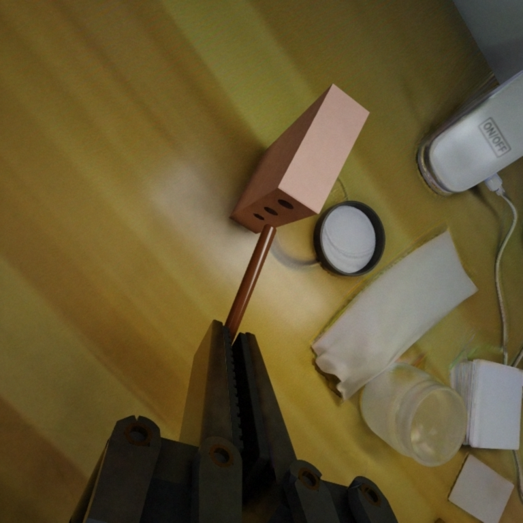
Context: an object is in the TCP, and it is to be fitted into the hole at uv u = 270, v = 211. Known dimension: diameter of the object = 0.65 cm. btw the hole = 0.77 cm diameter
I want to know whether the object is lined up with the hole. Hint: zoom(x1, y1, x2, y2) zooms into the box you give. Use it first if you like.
zoom(230, 190, 330, 290)
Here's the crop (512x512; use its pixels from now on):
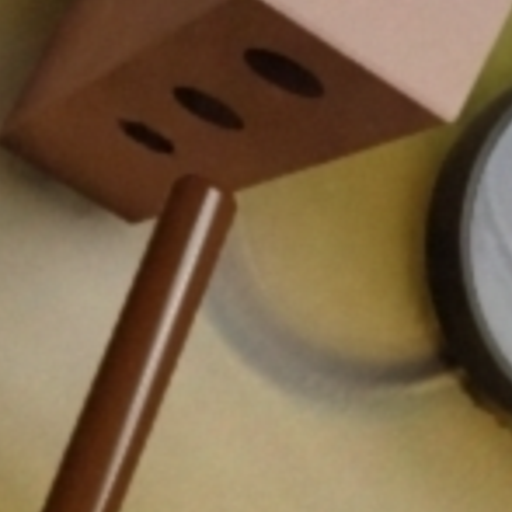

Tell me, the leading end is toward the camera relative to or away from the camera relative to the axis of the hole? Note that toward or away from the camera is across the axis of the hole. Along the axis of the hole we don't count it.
toward
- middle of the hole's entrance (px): (208, 108)
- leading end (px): (208, 186)
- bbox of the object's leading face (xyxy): [174, 170, 241, 202]
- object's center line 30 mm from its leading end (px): (87, 493)
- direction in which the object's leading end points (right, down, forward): [0.36, -0.92, 0.16]
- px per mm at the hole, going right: 10.5
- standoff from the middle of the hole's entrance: 8.4 mm
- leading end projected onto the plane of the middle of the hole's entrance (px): (249, 108)
